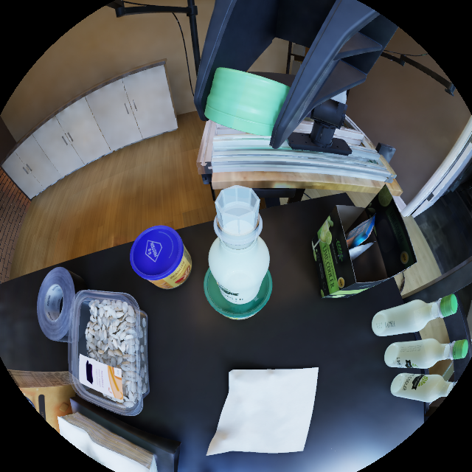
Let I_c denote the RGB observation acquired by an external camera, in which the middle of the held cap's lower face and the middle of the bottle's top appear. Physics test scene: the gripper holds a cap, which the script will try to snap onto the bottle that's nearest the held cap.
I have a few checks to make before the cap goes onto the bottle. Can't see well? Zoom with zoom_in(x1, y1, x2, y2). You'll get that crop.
zoom_in(80, 60, 310, 290)
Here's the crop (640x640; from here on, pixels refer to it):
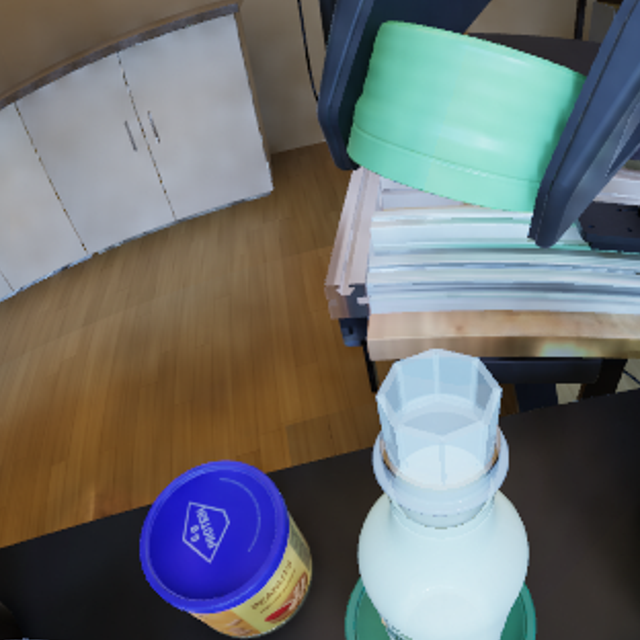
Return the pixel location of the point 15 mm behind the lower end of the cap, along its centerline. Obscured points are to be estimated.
(488,57)
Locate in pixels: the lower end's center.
(452,170)
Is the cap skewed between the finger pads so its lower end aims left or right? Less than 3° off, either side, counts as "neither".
neither
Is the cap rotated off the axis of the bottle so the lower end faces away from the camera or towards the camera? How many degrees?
towards, 10.0°
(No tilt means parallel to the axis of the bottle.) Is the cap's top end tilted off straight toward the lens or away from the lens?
Away from the lens, 10.0 degrees.
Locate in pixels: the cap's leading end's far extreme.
(446,148)
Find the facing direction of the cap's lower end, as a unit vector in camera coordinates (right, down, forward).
[-0.26, 0.61, 0.75]
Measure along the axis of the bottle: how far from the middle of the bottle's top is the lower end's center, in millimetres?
36.6 mm
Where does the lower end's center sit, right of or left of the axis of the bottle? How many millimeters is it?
right, 2.3 mm
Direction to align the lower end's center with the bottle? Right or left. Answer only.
left
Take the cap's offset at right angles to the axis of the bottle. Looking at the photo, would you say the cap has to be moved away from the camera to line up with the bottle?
No
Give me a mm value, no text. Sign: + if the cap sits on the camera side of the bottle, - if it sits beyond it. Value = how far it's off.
-5.2
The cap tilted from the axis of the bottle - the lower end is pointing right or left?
left
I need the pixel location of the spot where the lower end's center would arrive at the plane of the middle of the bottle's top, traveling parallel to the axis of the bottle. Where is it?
(452,369)
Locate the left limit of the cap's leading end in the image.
(348,148)
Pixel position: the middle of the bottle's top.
(438,392)
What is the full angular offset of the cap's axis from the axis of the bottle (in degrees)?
18.9°
